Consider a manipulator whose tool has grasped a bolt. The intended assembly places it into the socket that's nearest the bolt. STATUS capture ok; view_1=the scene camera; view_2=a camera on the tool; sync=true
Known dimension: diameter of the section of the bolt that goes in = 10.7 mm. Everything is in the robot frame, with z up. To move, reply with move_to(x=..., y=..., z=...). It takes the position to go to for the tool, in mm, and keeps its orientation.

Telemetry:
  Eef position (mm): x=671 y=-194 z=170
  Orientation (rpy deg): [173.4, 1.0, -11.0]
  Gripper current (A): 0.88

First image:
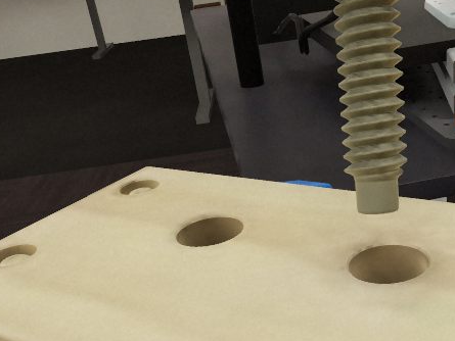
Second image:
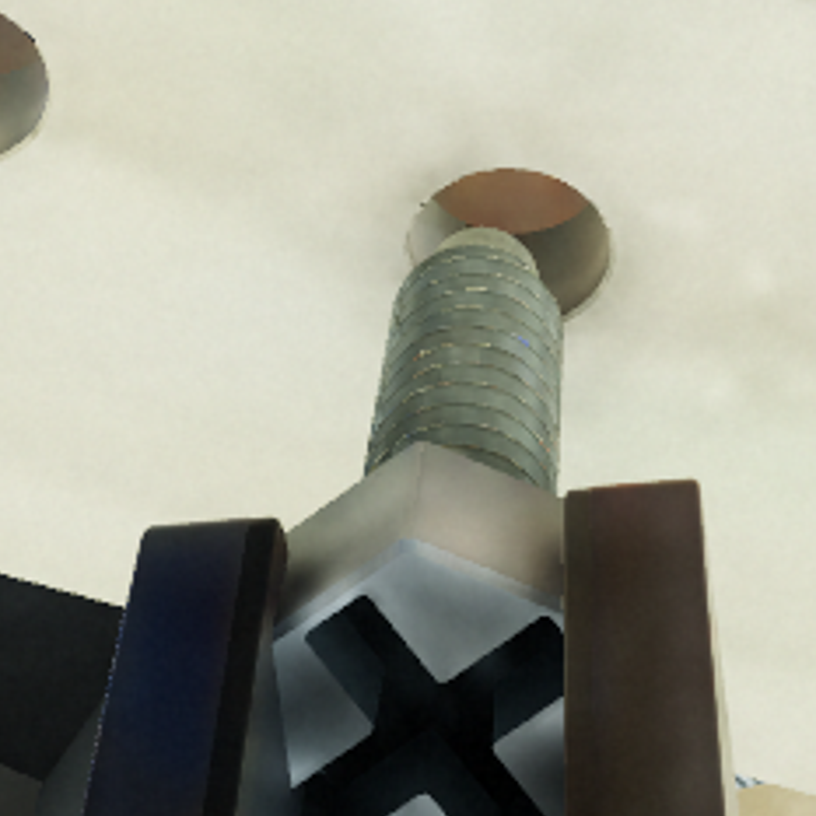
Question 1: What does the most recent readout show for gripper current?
0.88 A

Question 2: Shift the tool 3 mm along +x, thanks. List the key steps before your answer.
Now at x=671 y=-194 z=170
Move by x=3 y=0 z=0
x: 671 + 3 = 674
y: -194 + 0 = -194
z: 170 + 0 = 170
Answer: move_to(x=674, y=-194, z=170)

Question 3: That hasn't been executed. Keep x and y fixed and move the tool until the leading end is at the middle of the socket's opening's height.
move_to(x=671, y=-194, z=162)
